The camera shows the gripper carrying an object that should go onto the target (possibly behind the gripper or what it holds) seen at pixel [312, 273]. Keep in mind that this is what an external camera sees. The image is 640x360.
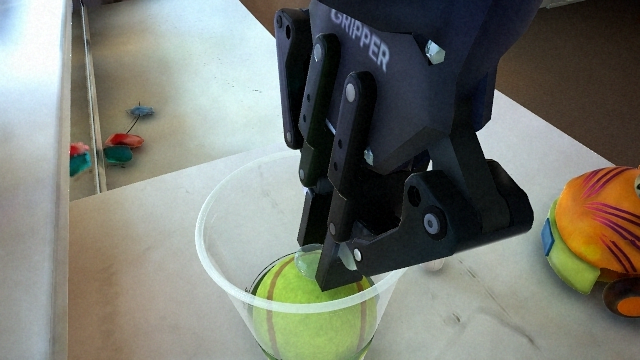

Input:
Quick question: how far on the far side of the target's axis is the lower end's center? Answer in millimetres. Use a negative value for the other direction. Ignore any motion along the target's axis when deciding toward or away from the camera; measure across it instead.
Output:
-0.4

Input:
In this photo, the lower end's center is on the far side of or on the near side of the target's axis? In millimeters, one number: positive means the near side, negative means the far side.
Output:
0.4
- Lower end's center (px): (314, 265)
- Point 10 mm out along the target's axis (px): (311, 259)
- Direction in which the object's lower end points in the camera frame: [-0.25, 0.75, 0.61]
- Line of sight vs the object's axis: 42 degrees
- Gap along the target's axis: 6.2 mm
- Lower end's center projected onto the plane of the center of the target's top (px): (315, 274)
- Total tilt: 17 degrees
